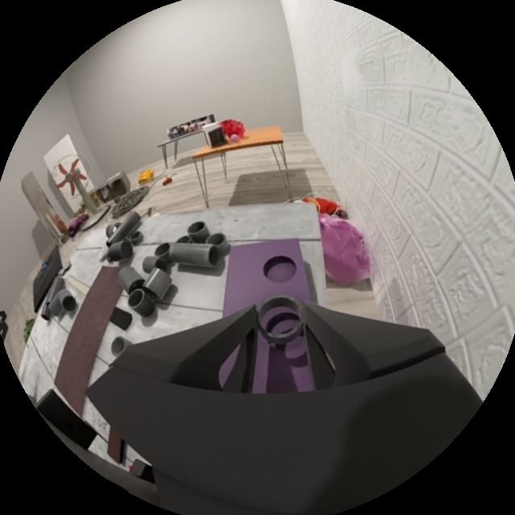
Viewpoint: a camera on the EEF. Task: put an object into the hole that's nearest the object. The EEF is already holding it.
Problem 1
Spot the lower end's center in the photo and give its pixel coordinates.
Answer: (280, 323)
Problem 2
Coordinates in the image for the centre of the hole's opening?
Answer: (285, 330)
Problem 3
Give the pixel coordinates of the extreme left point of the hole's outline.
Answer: (265, 333)
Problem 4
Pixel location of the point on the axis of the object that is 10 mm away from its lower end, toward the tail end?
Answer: (279, 315)
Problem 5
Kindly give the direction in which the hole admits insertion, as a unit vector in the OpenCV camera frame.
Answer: [0.17, 0.66, 0.73]
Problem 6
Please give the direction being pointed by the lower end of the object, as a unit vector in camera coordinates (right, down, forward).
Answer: [0.16, 0.71, 0.68]
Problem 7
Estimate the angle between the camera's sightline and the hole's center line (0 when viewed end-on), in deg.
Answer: 19
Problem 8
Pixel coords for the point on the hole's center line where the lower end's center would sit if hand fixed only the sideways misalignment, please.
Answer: (284, 323)
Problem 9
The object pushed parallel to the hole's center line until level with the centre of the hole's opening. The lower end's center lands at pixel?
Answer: (281, 330)
